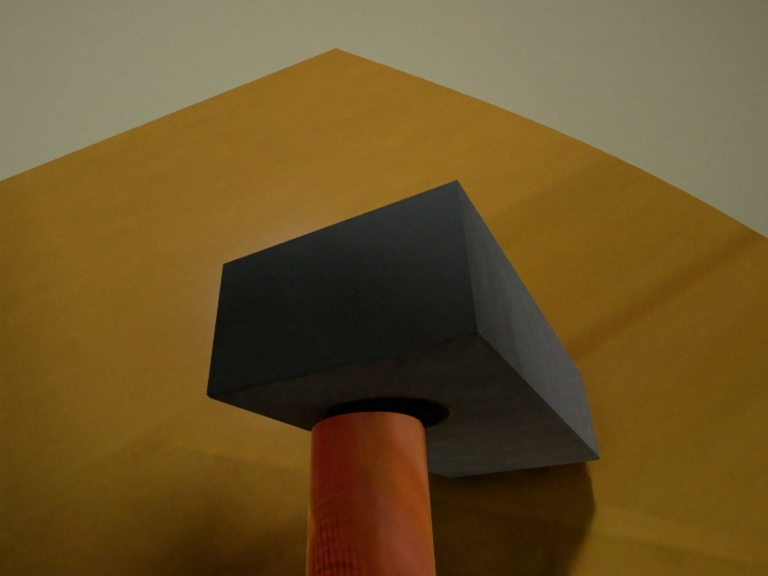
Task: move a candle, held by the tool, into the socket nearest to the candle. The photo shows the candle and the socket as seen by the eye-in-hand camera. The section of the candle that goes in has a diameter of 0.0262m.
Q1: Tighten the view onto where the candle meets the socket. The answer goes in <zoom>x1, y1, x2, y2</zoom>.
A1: <zoom>240, 296, 520, 576</zoom>
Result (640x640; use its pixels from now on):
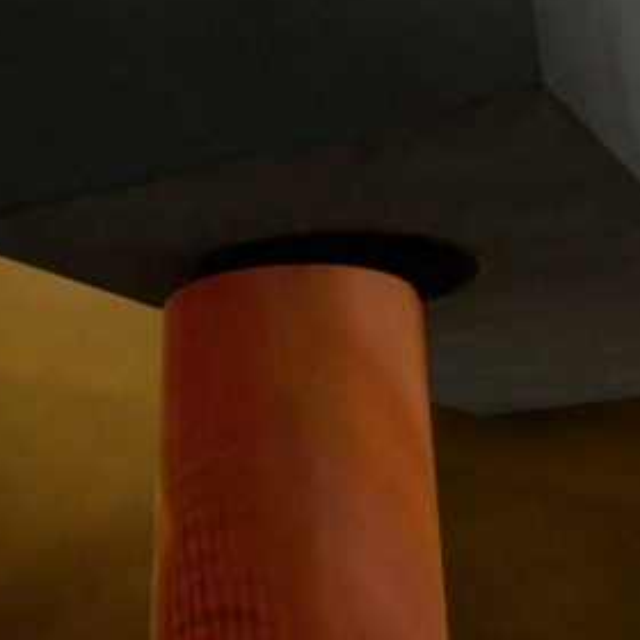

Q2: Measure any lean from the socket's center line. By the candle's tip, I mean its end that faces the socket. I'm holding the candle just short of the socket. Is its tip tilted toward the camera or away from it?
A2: Away from the camera.

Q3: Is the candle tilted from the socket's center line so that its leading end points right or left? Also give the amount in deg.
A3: Left, 1°

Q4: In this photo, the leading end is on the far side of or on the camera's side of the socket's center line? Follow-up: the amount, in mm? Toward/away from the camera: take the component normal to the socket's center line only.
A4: Far side, 2.7 mm

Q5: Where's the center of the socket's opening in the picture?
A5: (335, 277)

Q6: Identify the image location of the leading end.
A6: (291, 304)

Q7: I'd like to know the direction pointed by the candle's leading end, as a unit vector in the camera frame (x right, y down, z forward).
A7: [-0.05, -0.85, 0.52]

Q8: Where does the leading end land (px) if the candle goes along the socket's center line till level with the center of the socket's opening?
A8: (291, 285)

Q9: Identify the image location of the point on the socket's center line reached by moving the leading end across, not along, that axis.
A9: (336, 296)
